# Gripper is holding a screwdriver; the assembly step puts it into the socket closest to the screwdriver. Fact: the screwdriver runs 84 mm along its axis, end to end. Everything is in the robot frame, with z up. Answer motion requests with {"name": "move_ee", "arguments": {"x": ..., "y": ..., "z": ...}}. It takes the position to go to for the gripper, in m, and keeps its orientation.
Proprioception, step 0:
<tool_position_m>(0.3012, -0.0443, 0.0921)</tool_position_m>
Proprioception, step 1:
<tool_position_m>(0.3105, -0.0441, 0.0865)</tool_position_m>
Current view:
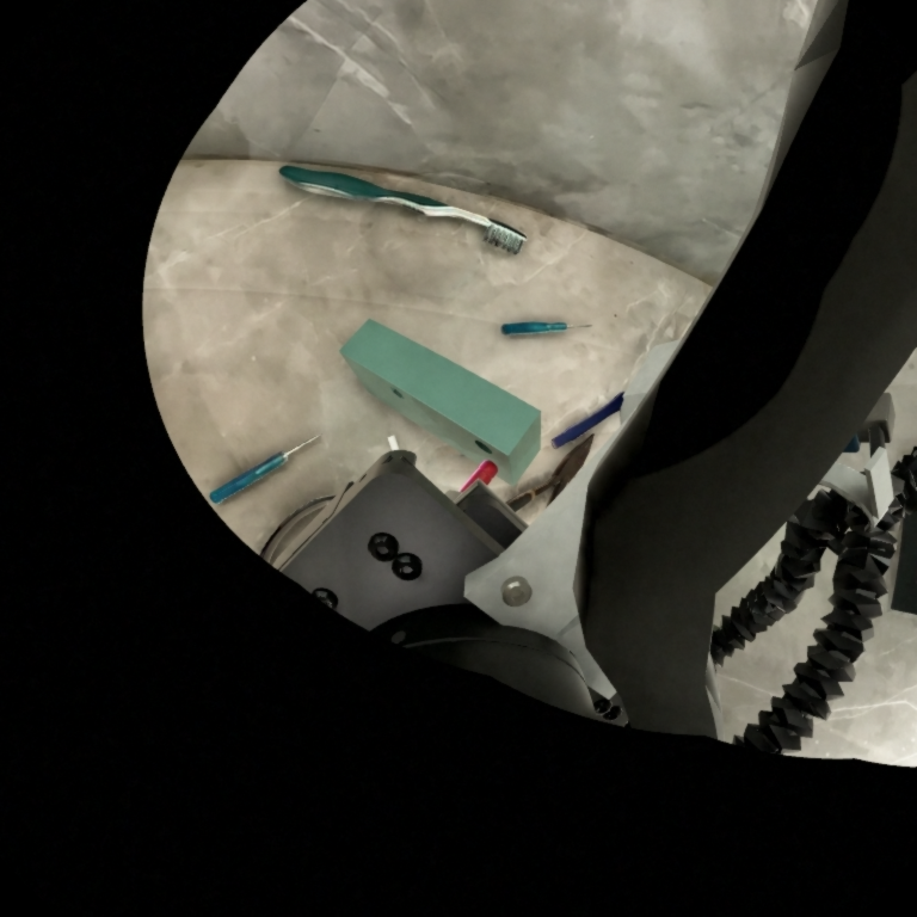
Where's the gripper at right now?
(0.3105, -0.0441, 0.0865)
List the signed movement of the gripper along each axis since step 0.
(0.0093, 0.0002, -0.0056)
